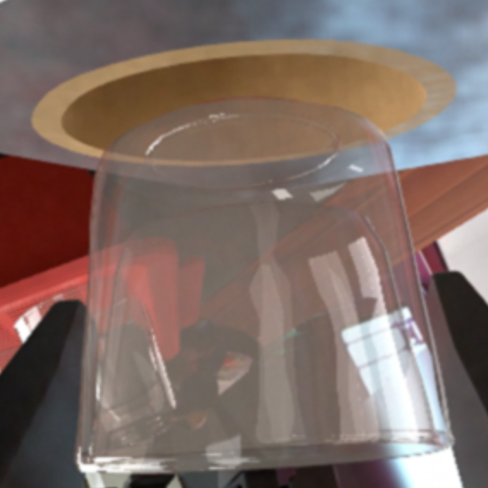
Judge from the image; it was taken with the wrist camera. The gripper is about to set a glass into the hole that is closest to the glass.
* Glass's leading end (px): [245, 151]
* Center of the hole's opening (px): [243, 121]
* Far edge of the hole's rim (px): [245, 160]
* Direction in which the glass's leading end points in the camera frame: [-0.04, -0.98, 0.19]
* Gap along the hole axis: 4 mm
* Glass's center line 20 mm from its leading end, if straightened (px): [253, 276]
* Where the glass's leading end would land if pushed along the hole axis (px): [243, 125]
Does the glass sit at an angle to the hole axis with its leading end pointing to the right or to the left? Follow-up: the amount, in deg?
0 degrees
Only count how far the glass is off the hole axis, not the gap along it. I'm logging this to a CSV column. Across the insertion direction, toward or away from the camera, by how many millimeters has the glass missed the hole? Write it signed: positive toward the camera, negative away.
-3
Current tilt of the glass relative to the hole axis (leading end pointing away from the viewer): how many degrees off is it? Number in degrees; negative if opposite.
9
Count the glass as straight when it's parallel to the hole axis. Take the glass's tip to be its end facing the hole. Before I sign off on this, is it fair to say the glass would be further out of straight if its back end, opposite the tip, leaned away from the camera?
No
